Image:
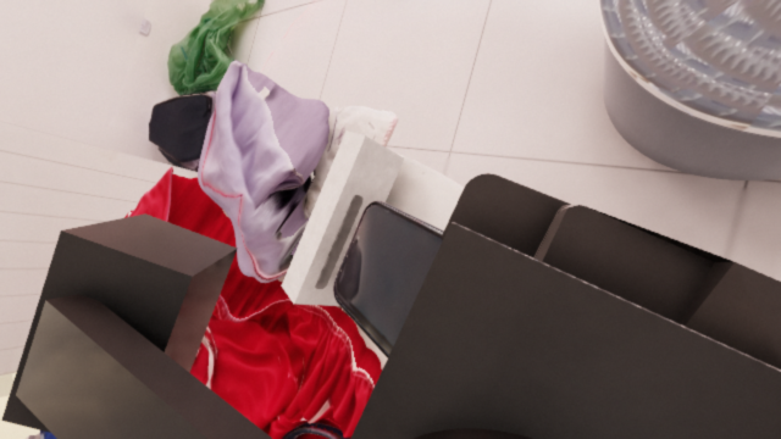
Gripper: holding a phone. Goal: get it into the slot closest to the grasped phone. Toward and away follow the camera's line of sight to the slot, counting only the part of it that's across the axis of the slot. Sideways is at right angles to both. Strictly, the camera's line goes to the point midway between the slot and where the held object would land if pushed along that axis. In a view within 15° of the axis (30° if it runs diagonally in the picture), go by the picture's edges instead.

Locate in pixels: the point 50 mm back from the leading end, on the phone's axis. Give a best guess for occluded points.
(392, 276)
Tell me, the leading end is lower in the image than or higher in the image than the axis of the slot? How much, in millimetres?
higher, 4.3 mm
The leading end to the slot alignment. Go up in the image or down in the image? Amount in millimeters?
down, 4.3 mm
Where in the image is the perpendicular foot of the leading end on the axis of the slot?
(350, 252)
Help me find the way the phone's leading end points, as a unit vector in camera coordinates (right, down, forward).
[-0.61, -0.33, 0.71]
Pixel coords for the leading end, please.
(351, 246)
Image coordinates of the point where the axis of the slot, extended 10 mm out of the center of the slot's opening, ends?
(345, 248)
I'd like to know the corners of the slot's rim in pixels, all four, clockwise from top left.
(354, 193), (364, 197), (325, 289), (314, 288)
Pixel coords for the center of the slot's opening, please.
(339, 243)
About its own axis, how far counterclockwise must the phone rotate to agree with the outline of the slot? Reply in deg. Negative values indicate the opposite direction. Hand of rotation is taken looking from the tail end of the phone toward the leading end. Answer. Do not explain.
-0.8
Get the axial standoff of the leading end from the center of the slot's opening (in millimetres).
17.3 mm
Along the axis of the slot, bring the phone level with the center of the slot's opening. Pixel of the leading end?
(341, 237)
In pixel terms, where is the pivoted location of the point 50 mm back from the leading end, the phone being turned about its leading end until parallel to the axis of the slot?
(391, 277)
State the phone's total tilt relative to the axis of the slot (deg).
0.7°
